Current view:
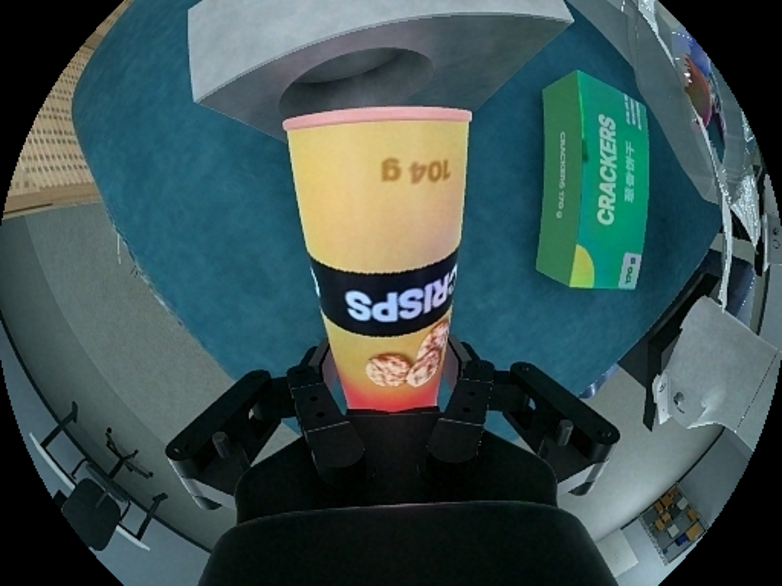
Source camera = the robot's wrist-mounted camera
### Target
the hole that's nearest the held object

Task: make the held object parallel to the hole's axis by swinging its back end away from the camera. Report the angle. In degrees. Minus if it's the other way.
-18
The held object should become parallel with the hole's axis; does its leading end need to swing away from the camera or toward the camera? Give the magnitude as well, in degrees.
away, 18°
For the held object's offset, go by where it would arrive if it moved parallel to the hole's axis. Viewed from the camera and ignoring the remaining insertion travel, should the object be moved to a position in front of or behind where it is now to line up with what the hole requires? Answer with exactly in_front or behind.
behind
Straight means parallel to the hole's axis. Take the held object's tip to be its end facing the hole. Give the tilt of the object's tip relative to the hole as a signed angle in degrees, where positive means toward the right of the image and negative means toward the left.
+13°
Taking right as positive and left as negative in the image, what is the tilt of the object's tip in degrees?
13°
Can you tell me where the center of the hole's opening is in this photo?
(357, 91)
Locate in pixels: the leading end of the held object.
(377, 109)
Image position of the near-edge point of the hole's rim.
(343, 54)
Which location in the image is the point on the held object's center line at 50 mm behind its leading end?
(383, 243)
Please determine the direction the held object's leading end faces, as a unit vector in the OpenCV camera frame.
[-0.03, -0.80, -0.60]
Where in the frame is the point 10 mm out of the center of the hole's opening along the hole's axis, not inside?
(363, 111)
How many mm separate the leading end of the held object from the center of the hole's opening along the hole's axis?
17.8 mm
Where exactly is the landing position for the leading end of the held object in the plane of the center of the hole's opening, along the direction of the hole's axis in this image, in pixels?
(363, 66)
